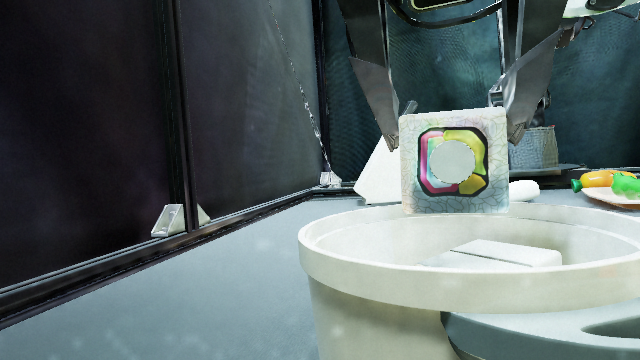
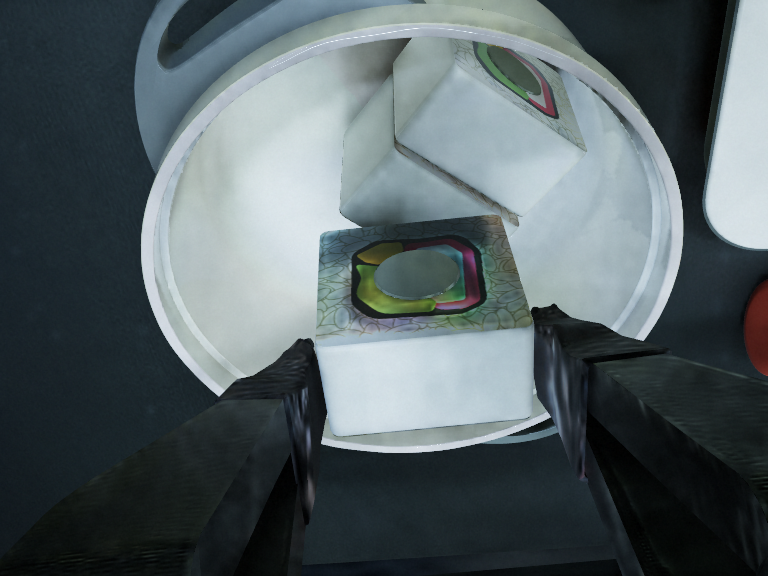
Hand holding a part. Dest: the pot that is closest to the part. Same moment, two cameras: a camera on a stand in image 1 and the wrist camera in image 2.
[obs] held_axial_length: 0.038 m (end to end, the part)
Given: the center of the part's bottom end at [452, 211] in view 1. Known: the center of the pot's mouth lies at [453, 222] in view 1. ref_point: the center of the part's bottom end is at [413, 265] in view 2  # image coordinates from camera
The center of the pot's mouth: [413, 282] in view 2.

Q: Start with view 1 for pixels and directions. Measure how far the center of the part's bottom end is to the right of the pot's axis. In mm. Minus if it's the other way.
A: -0.1

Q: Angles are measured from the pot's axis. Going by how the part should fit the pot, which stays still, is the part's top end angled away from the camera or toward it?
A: The top end is angled 5 degrees away from the camera.

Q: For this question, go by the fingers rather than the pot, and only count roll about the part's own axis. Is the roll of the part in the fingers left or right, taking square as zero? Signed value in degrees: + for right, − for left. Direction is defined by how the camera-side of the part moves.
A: 0

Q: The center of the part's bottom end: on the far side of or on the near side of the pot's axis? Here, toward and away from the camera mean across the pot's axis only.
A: Far side

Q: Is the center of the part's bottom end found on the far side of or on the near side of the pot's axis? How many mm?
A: Far side, 7.0 mm
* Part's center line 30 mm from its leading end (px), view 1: [449, 135]
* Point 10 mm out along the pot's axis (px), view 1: [451, 195]
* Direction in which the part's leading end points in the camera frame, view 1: [0.04, 1.00, -0.01]
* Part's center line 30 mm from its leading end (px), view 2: [425, 357]
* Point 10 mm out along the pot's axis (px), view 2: [416, 312]
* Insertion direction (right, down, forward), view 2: [-0.04, -0.64, 0.77]
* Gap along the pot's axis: 2.9 mm
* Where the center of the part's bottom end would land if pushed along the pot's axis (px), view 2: [412, 257]
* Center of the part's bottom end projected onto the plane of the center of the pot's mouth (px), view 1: [452, 218]
